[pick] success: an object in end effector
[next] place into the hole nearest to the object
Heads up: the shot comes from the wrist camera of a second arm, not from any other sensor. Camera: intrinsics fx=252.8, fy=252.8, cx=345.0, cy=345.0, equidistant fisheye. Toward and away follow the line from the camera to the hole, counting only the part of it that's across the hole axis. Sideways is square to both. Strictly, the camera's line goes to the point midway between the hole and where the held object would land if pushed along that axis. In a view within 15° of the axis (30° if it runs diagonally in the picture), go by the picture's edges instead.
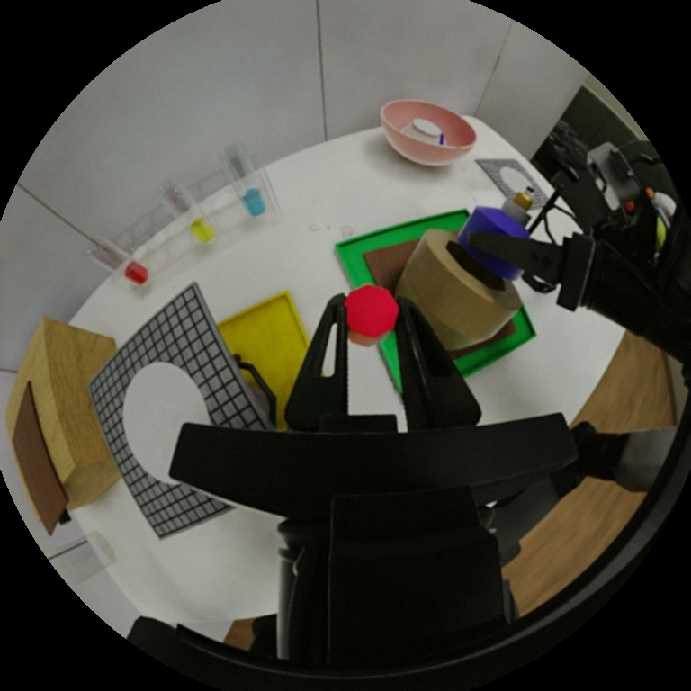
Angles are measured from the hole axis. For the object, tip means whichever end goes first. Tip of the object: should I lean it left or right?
Left.
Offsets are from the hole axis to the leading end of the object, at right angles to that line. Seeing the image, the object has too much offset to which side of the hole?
The right
